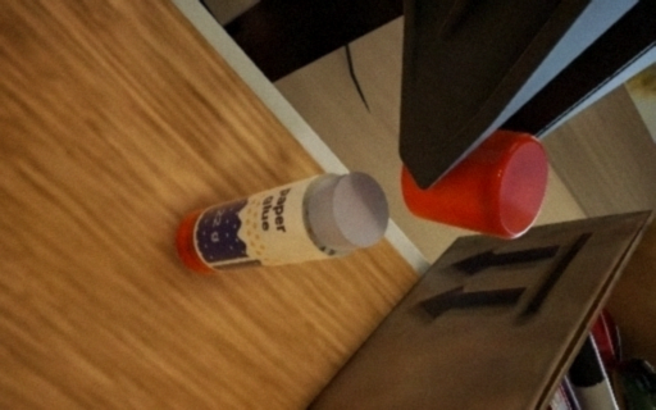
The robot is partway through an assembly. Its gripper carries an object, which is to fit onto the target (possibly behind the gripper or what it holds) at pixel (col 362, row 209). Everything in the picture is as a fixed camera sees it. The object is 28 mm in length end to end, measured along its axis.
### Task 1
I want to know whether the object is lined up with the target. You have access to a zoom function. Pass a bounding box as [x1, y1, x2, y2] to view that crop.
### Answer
[240, 80, 520, 360]
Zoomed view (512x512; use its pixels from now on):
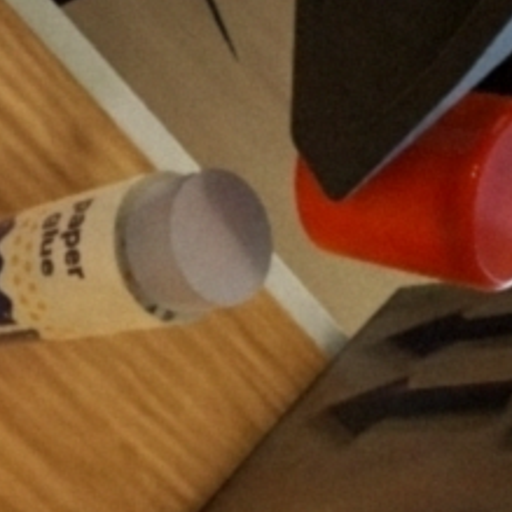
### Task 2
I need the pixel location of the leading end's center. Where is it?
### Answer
(351, 167)
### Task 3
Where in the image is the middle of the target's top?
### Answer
(223, 236)
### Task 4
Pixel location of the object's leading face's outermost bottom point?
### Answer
(346, 252)
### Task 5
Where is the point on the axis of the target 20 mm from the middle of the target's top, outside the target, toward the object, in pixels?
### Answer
(318, 215)
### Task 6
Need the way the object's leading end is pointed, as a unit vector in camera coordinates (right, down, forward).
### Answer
[-0.69, -0.19, 0.70]
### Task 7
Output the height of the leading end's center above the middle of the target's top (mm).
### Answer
18.7
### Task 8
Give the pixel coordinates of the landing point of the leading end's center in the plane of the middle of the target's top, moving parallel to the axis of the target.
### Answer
(263, 189)
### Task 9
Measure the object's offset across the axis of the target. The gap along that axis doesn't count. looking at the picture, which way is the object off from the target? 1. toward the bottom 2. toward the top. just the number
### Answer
2
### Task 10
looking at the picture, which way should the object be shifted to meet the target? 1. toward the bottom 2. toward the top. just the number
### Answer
1
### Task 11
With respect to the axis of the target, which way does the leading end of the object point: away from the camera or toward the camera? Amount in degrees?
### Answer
1 deg toward
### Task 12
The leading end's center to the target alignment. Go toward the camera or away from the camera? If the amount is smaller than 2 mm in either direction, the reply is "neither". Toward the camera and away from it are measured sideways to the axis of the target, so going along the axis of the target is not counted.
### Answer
toward
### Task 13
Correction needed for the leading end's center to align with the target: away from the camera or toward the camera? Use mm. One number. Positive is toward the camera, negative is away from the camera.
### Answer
11.3
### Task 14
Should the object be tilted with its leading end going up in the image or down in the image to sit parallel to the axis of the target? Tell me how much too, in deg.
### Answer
20 deg down
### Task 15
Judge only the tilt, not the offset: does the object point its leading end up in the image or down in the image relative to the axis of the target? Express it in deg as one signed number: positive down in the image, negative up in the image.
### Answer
-20
